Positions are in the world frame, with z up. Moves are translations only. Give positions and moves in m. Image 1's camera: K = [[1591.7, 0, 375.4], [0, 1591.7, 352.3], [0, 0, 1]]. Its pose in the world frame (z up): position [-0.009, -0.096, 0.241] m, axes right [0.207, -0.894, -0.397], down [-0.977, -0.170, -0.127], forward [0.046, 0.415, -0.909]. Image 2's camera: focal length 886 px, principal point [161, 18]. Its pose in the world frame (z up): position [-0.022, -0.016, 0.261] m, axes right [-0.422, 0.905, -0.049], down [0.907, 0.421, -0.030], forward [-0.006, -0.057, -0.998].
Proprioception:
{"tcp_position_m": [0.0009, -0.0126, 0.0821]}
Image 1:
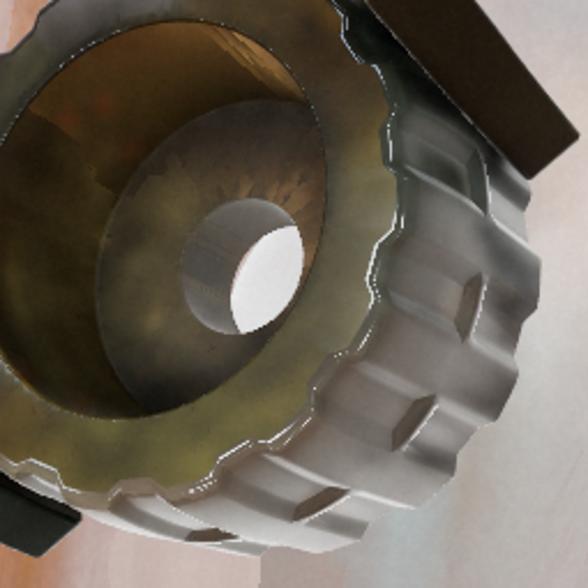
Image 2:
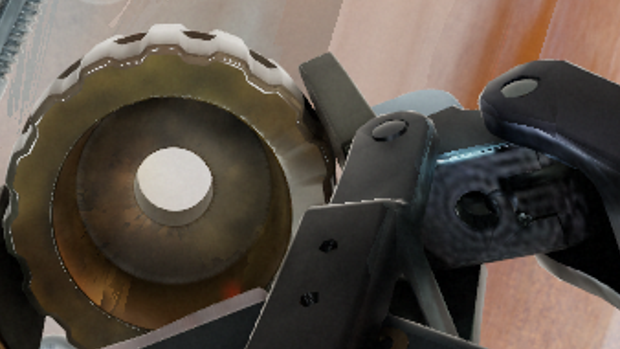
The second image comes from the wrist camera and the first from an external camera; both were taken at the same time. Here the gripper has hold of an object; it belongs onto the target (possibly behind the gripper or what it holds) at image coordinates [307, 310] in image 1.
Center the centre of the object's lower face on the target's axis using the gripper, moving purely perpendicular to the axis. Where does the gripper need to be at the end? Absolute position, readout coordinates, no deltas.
[-0.0002, -0.0104, 0.0821]
